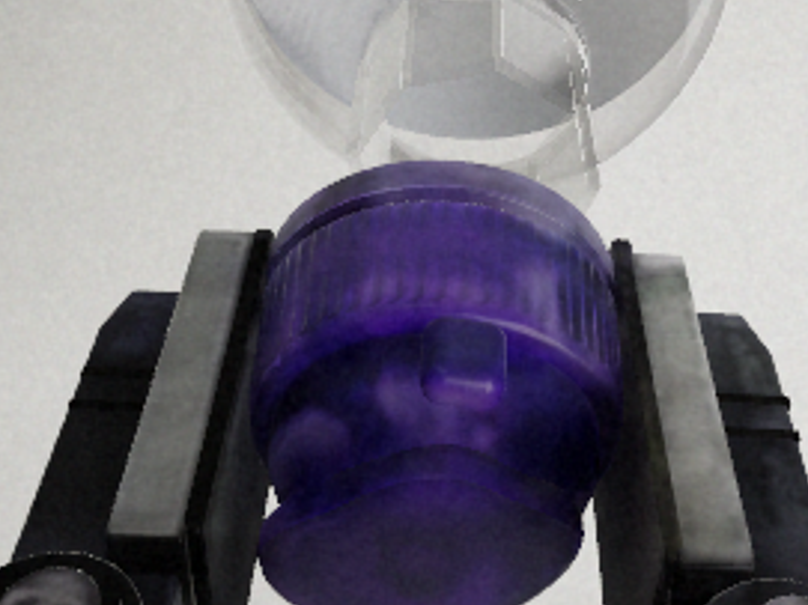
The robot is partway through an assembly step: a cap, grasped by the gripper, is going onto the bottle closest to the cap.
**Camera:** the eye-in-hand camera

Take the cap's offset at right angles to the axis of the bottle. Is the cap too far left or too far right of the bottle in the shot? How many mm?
Left, 3.1 mm
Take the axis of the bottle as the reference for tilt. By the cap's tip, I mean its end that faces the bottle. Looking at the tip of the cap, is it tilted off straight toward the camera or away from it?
Toward
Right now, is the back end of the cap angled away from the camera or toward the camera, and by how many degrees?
Away from the camera, 8 degrees
